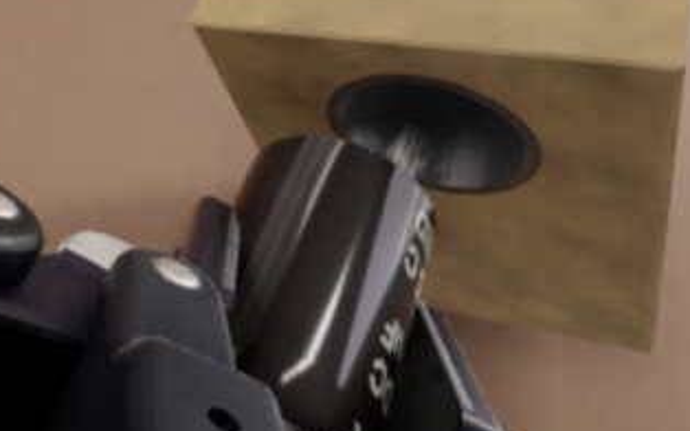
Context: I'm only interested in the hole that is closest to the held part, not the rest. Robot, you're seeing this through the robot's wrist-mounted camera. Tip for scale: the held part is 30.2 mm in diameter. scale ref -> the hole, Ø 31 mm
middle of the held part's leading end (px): (341, 199)
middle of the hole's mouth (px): (430, 138)
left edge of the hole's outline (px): (339, 111)
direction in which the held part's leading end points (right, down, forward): [0.34, -0.63, 0.70]
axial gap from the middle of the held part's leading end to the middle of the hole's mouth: 15 mm
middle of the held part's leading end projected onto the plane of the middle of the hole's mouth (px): (366, 118)
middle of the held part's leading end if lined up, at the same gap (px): (409, 221)
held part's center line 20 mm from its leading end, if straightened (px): (303, 322)
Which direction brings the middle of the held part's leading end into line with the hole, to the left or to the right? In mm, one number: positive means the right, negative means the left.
11
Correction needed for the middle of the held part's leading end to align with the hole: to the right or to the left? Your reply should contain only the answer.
right
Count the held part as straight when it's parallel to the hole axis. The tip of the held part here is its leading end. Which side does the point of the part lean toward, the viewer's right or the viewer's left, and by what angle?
The viewer's right, 2.4°
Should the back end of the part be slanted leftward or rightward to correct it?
It should be slanted rightward.
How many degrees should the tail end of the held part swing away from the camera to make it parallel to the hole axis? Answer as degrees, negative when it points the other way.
11.2
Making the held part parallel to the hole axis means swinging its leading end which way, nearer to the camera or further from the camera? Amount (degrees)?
11.2° nearer
